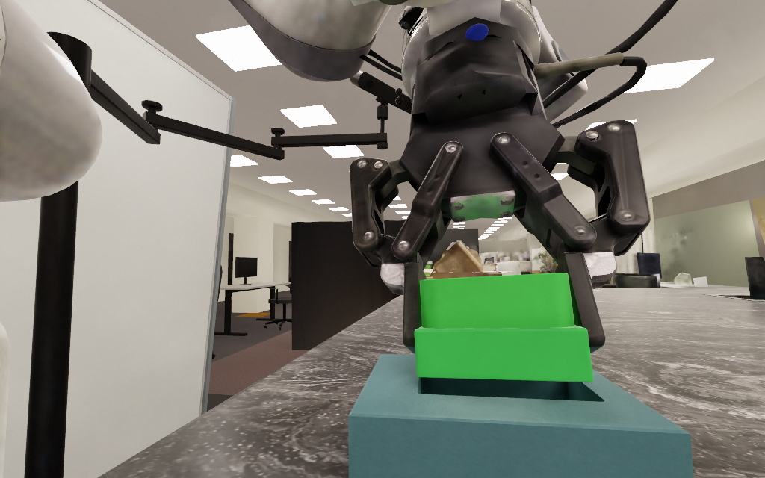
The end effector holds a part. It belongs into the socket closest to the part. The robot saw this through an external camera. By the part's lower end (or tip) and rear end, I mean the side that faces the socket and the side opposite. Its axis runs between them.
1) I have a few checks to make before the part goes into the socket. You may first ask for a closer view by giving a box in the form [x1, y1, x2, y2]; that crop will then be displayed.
[330, 108, 700, 478]
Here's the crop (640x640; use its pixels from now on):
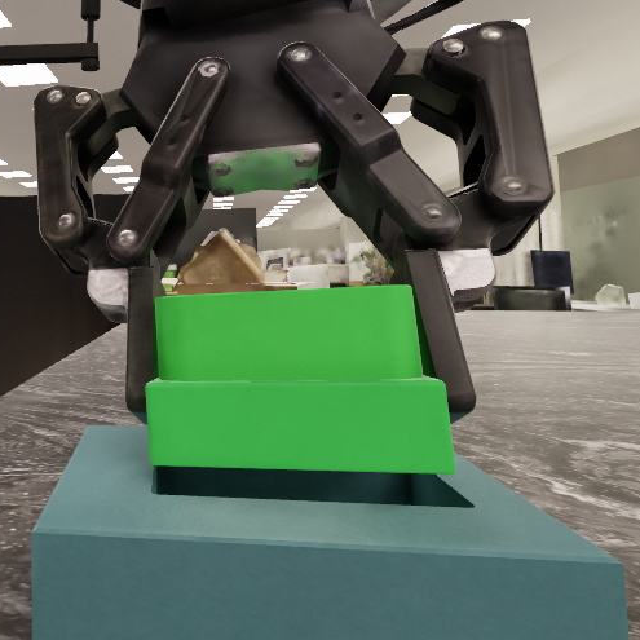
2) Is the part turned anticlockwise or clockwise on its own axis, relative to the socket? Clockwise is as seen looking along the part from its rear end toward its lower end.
Clockwise
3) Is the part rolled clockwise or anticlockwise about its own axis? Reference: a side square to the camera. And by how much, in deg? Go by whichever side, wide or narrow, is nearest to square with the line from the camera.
2° anticlockwise
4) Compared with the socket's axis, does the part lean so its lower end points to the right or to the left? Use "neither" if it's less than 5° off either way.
neither
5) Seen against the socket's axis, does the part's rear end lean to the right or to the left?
Left
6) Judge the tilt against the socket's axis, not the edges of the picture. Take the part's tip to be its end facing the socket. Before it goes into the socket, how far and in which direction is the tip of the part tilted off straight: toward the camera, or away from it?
5° toward the camera
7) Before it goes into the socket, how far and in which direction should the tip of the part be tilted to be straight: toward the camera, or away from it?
5° away from the camera
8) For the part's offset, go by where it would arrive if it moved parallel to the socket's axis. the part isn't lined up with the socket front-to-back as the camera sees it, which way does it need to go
back, away from the camera
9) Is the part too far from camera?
No
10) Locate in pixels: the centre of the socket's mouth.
(291, 471)
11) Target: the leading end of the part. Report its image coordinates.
(289, 453)
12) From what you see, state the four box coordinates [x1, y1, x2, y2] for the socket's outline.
[150, 445, 478, 508]
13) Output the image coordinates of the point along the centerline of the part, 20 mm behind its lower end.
(281, 368)
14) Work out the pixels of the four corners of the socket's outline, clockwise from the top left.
(155, 445), (408, 453), (478, 508), (150, 494)
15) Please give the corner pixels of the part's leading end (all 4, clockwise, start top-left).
(168, 438), (417, 443), (458, 474), (148, 465)
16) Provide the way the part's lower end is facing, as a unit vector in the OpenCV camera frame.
[0.04, 0.98, -0.17]
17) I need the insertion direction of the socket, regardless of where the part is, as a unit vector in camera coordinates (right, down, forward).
[0.01, 1.00, -0.07]
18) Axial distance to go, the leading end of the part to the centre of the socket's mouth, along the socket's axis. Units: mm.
4.9 mm
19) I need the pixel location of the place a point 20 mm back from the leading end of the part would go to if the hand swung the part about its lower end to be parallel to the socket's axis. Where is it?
(286, 369)
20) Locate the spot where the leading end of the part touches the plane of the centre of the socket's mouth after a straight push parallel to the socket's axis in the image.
(290, 474)
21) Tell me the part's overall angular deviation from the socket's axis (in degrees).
6
